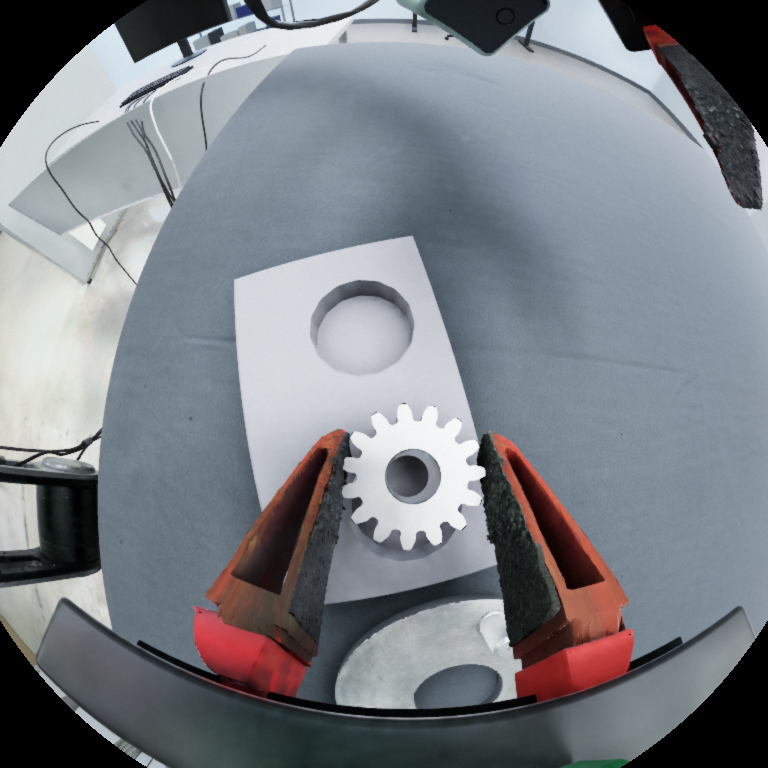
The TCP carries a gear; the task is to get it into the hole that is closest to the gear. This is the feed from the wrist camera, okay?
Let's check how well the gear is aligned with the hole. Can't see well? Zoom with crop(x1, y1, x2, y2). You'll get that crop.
crop(230, 330, 550, 650)
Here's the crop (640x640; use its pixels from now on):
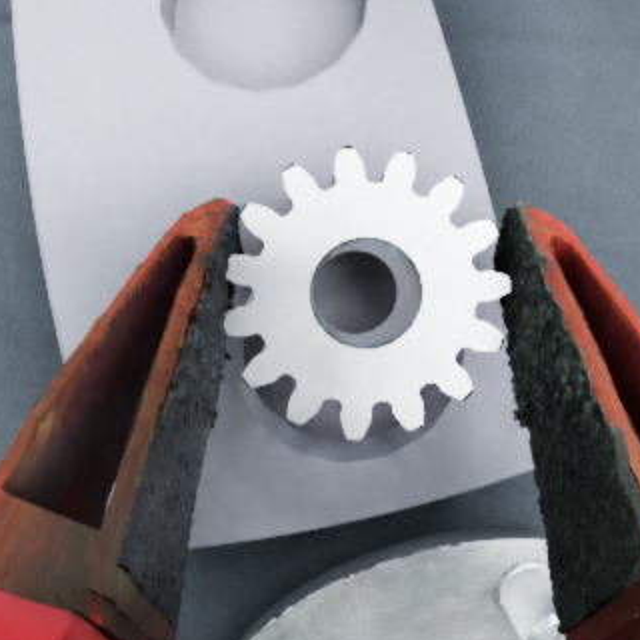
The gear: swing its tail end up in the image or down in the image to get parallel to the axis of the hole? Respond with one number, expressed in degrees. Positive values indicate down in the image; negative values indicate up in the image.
4
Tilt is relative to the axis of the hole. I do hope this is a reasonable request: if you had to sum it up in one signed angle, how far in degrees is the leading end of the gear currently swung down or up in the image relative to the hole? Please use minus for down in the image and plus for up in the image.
-4°
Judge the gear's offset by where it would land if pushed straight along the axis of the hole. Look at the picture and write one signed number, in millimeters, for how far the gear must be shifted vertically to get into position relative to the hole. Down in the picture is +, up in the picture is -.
+13.3 mm
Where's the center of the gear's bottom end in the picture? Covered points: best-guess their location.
[355, 292]
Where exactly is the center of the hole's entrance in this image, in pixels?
[349, 354]
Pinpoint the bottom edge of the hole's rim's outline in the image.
[349, 462]
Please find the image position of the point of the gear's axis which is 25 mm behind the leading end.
[366, 293]
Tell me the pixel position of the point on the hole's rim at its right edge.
[464, 349]
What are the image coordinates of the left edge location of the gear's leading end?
[236, 291]
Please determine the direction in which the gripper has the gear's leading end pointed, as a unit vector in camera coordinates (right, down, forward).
[0.01, 0.29, 0.96]
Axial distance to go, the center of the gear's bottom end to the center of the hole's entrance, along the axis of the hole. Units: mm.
Hard to tell from nearly end-on: about 6 to 19 mm. A side view would settle it.
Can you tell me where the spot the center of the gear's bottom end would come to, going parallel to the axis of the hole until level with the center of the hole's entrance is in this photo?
[351, 288]
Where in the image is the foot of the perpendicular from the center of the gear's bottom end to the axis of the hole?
[353, 364]
